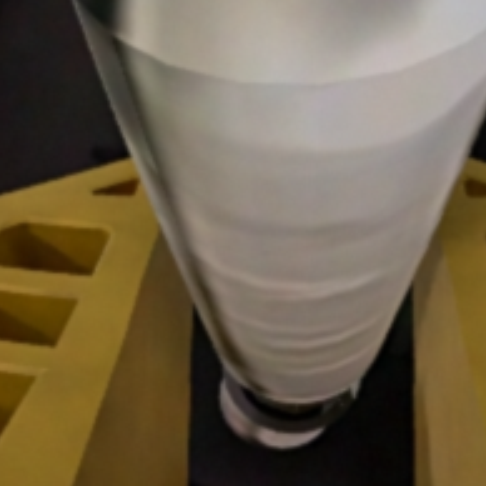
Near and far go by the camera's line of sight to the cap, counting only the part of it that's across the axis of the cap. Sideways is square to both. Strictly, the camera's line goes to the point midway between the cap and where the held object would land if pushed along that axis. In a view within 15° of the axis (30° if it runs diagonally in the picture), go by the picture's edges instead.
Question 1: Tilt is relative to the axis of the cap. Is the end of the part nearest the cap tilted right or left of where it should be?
right
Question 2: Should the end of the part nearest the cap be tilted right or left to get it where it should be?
left
